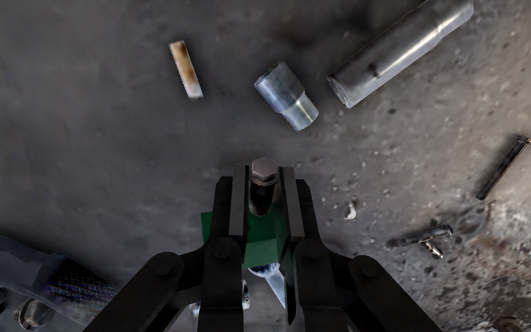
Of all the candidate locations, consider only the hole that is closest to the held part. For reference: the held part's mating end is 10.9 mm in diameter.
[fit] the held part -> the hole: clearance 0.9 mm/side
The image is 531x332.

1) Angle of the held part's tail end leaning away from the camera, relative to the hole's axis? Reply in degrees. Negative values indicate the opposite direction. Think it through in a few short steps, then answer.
Leading end at (260, 207)
30 mm back along its center line: (264, 166)
If it were straight, that would be at (264, 169)
The difference has a component of 2.9 px away from the camera
At about 1.81 px/mm, that's 2.9 / 1.81 = 1.6 mm
Its tail end leans asin(1.6 / 30) = 3° that way, so its leading end points toward the camera
Answer: 3
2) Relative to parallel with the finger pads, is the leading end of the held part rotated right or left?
right
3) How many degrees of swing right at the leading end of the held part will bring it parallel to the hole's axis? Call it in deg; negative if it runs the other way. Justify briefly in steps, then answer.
Leading end at (260, 207)
30 mm back along its center line: (264, 166)
If it were straight, that would be at (264, 169)
The difference has a component of 0.1 px right
At about 2.36 px/mm, that's 0.1 / 2.36 = 0.0 mm
Its tail end leans asin(0.0 / 30) = 0° that way
Answer: 0
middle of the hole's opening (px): (240, 223)
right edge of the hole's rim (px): (252, 224)
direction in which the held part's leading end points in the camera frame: [-0.08, 0.68, 0.73]
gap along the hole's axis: 13.9 mm
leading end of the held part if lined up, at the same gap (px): (241, 209)
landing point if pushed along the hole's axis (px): (258, 221)
